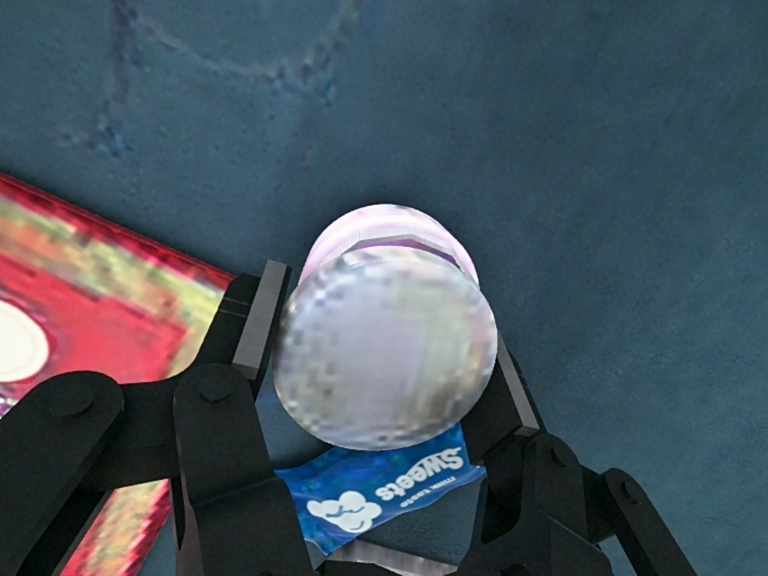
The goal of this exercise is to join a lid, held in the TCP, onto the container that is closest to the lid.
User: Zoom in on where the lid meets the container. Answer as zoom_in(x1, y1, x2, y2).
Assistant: zoom_in(220, 180, 560, 520)
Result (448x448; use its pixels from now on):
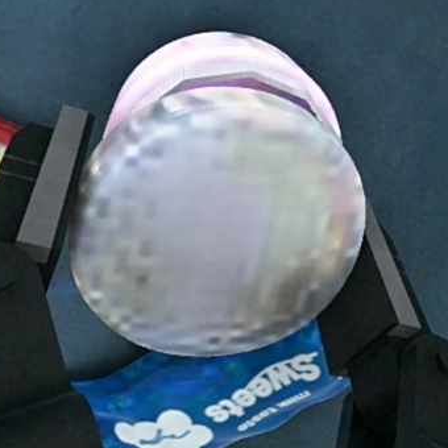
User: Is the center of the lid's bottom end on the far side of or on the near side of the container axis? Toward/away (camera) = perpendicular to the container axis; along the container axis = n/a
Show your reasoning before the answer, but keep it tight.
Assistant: Leading end at (216, 220), container at (230, 184)
Gap along the axis ≈ 9.4 mm
Pushed straight on, it lands at (212, 197)
Its miss has a component of 9.0 px to the far side
Scale that way ≈ 3.72 px/mm
Offset = 9.0 / 3.72 = 2.4 mm
=> far side
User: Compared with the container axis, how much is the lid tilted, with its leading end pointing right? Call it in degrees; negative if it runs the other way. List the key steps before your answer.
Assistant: Leading end at (216, 220)
10 mm back along its center line: (223, 247)
If it were straight, that would be at (220, 248)
The difference has a component of 3.6 px right
At about 5.1 px/mm, that's 3.6 / 5.1 = 0.7 mm
Its back end leans asin(0.7 / 10) = 4° that way, so its leading end points left
=> -4
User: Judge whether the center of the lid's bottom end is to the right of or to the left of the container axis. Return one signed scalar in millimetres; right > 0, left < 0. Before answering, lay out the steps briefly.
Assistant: Leading end at (216, 220), container at (230, 184)
Gap along the axis ≈ 9.4 mm
Pushed straight on, it lands at (212, 197)
Its miss has a component of 19.8 px left
Scale that way ≈ 4.32 px/mm
Offset = 19.8 / 4.32 = 4.6 mm
=> -4.6
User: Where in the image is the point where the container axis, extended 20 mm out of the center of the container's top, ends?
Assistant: (242, 236)
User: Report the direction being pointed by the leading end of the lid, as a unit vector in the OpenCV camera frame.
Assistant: [-0.15, -0.40, 0.90]
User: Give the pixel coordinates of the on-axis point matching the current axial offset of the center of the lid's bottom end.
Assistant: (235, 206)
